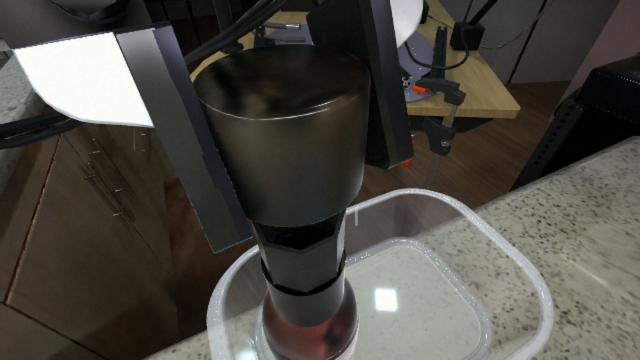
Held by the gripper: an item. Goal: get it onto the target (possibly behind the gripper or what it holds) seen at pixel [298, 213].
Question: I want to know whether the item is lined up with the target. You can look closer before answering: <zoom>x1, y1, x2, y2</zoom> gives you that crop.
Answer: <zoom>110, 40, 430, 360</zoom>
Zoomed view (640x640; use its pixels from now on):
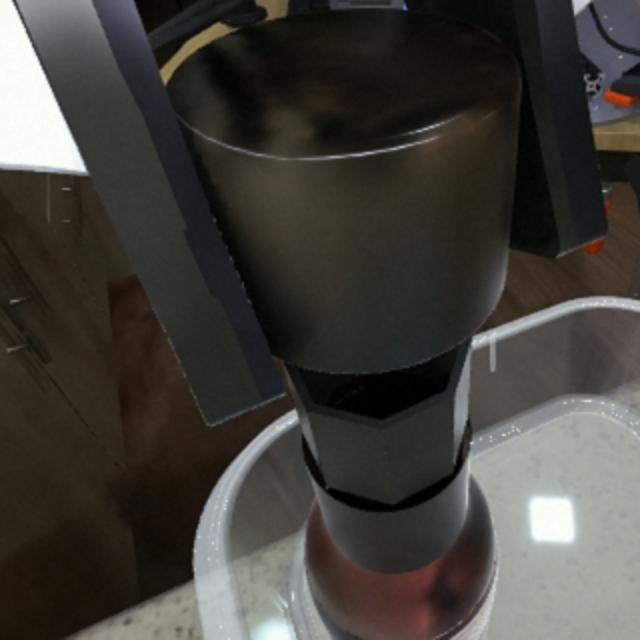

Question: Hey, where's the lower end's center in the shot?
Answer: (368, 266)

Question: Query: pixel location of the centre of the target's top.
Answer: (376, 346)

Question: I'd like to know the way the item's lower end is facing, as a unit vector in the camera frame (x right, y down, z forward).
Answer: [0.04, 0.74, 0.67]

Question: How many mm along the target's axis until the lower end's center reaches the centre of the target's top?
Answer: 19.2 mm

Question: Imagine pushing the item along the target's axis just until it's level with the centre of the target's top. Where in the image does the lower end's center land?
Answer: (379, 363)

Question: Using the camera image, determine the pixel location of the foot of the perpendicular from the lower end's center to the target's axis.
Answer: (365, 249)

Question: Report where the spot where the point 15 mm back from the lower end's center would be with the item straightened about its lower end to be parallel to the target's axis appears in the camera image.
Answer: (356, 161)

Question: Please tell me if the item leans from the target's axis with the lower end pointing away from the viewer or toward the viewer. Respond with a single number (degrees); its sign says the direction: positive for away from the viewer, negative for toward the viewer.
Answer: -1

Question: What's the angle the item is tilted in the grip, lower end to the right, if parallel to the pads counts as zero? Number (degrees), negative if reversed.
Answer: -1

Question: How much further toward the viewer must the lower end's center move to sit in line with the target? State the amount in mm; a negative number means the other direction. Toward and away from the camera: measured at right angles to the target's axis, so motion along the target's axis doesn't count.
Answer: -3.3

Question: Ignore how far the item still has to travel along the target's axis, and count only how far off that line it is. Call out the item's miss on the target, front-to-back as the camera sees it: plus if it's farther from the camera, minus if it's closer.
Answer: -3.3 mm
